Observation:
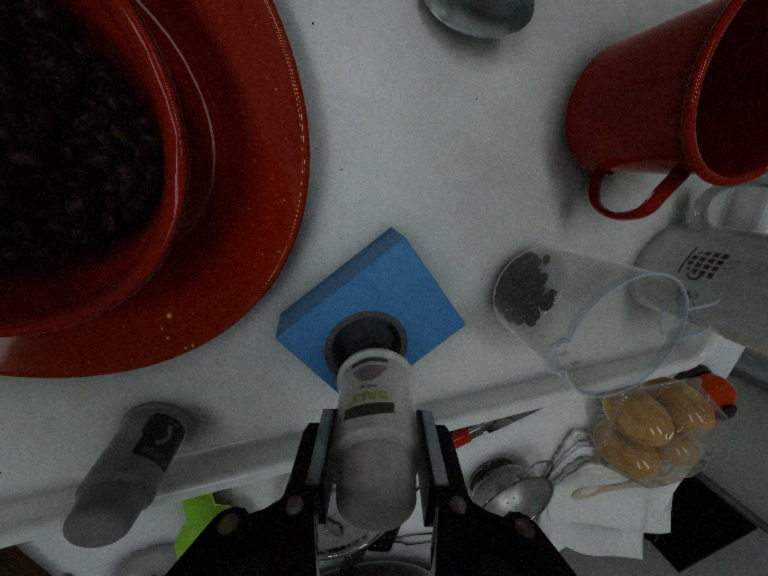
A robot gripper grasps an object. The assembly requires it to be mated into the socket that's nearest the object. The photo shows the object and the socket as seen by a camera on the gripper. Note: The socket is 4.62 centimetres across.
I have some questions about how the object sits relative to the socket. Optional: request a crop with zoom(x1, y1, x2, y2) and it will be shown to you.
zoom(290, 290, 570, 570)
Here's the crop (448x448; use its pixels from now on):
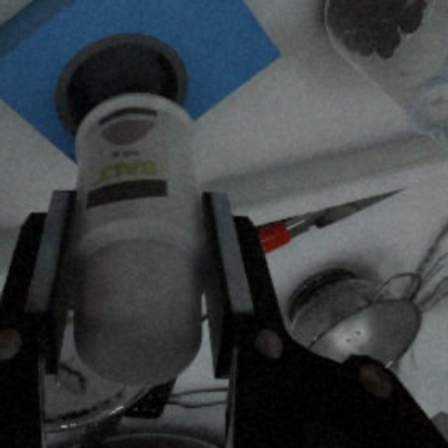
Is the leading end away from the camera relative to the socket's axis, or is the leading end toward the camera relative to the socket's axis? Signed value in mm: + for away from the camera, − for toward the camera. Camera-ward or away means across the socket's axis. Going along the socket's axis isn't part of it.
4.1
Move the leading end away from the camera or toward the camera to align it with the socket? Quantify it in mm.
toward, 4.1 mm
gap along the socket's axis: 26.6 mm
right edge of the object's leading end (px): (198, 130)
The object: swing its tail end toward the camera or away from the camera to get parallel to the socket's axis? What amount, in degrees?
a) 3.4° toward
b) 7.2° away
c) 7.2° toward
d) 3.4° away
d
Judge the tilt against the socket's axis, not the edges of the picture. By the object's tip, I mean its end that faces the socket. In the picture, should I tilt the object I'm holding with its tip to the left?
Yes
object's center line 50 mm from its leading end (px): (138, 269)
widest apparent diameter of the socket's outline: 114 px
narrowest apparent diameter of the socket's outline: 94 px
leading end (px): (137, 144)
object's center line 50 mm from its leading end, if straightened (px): (176, 266)
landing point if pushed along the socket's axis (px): (124, 102)
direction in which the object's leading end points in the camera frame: [-0.03, -0.36, 0.93]
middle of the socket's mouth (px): (123, 94)
